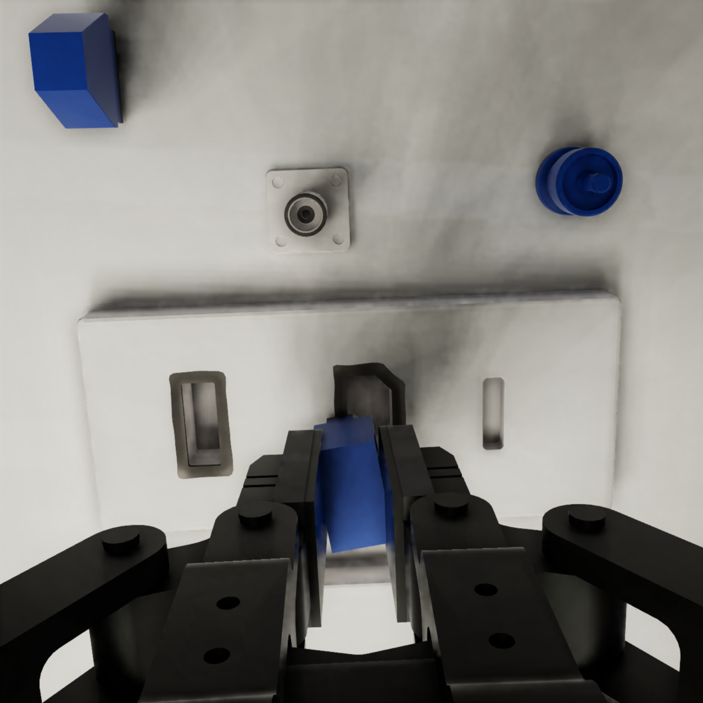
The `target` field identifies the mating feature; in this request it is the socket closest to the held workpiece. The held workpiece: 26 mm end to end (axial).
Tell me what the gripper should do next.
Move the held workpiece 4.7 mm right and 7.1 mm towards the camera. Then slide it straight in.
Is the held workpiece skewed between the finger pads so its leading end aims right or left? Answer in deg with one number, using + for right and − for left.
0
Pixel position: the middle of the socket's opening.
(369, 416)
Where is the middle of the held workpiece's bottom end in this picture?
(351, 449)
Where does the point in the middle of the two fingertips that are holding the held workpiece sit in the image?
(353, 487)
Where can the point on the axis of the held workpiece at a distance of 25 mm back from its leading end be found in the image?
(352, 495)
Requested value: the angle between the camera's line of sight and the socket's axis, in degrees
19°
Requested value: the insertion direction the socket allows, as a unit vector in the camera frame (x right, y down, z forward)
[-0.02, -0.23, 0.97]
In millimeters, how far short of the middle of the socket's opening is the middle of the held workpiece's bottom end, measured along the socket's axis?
0.7 mm
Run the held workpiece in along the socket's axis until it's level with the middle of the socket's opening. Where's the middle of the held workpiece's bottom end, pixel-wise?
(351, 448)
